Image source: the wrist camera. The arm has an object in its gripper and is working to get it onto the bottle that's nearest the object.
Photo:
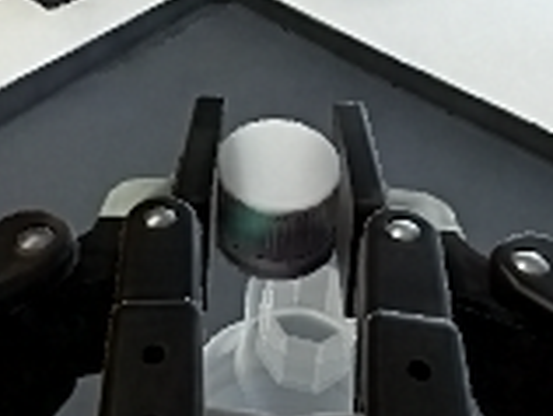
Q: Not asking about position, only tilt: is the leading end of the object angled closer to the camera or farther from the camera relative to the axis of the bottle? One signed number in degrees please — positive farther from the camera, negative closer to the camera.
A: 1
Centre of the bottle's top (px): (309, 301)
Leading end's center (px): (274, 224)
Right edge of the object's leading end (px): (341, 233)
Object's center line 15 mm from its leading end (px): (278, 166)
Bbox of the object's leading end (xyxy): [207, 173, 340, 283]
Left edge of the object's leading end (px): (209, 215)
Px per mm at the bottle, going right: 4.7
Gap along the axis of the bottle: 21 mm
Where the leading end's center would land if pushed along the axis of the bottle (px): (267, 298)
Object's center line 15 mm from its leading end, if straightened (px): (279, 165)
